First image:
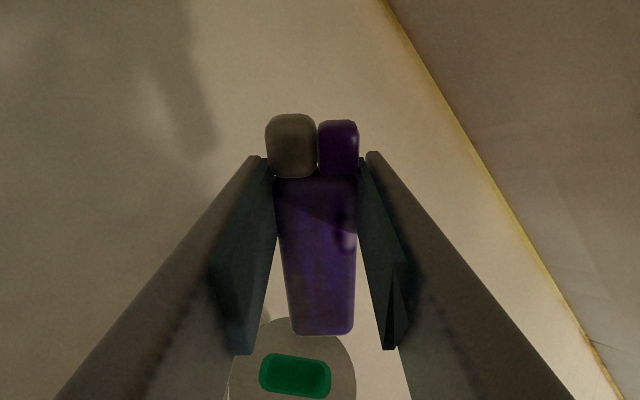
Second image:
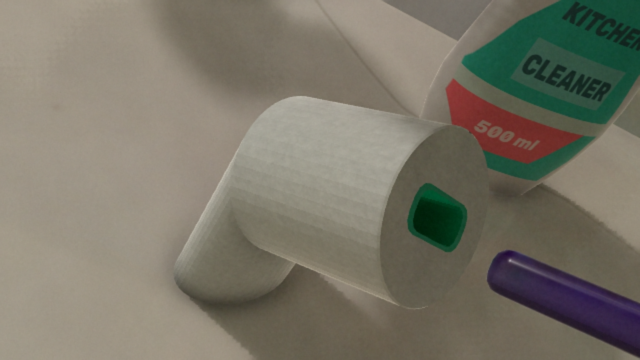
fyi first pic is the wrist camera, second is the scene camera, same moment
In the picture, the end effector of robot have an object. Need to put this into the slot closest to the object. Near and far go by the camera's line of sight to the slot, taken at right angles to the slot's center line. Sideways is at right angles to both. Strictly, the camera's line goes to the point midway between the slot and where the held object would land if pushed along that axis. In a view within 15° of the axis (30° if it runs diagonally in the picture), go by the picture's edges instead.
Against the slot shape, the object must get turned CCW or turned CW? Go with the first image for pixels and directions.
CW

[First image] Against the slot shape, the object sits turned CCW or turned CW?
CCW

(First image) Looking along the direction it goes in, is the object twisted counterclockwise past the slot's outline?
Yes.

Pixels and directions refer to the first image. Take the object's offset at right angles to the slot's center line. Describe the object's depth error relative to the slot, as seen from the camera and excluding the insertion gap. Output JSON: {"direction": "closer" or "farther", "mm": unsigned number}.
{"direction": "farther", "mm": 9.4}

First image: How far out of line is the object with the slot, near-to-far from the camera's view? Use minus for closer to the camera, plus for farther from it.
+9.4 mm

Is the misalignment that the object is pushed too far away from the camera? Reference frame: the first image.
Yes

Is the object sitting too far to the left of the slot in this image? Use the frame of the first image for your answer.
No

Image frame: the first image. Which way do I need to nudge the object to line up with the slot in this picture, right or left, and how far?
Left, 2.5 mm

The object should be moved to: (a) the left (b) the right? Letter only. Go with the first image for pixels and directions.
a

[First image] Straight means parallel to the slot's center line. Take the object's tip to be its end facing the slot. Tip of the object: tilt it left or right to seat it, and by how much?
Left by 16°

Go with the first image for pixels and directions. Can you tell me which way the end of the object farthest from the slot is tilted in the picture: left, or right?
Left

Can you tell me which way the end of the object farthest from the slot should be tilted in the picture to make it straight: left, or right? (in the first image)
Right
